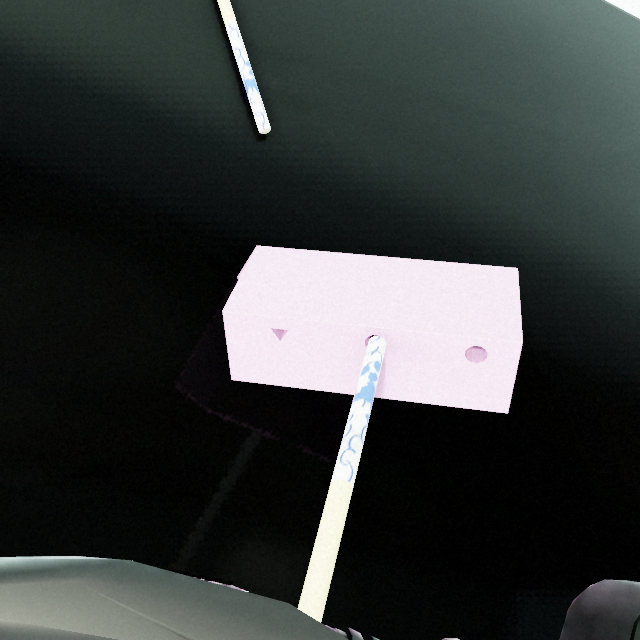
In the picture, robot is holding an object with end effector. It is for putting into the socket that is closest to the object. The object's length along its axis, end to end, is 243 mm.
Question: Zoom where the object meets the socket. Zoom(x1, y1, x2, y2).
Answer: zoom(320, 320, 420, 420)
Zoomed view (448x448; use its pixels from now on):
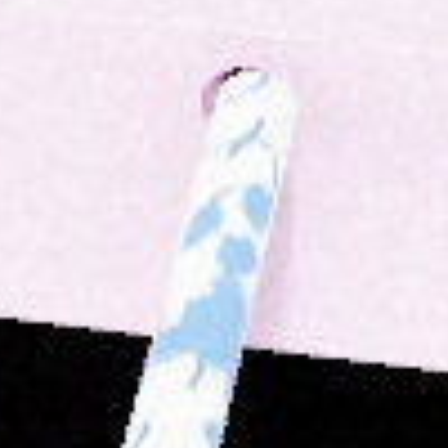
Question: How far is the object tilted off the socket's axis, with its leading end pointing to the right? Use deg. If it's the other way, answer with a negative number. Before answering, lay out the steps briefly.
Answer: Leading end at [259, 97]
30 mm back along its center line: [203, 320]
If it were straight, that would be at [213, 322]
The difference has a component of 10.1 px to the left
At about 12.17 px/mm, that's 10.1 / 12.17 = 0.8 mm
Its tail end leans asin(0.8 / 30) = 2° that way, so its leading end points to the right
Answer: 2
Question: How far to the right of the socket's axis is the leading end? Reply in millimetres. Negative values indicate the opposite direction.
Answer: 0.8
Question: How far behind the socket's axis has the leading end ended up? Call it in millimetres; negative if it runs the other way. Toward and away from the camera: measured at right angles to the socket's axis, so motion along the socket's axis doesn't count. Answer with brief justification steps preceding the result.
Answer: Leading end at [259, 97], socket at [248, 105]
Gap along the axis ≈ 1.2 mm
Pushed straight in, it lands at [261, 89]
Its miss has a component of 18.6 px toward the viewer
Scale that way ≈ 8.54 px/mm
Offset = 18.6 / 8.54 = 2.2 mm
Answer: -2.2
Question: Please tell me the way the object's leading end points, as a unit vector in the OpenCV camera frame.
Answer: [0.22, -0.59, 0.78]
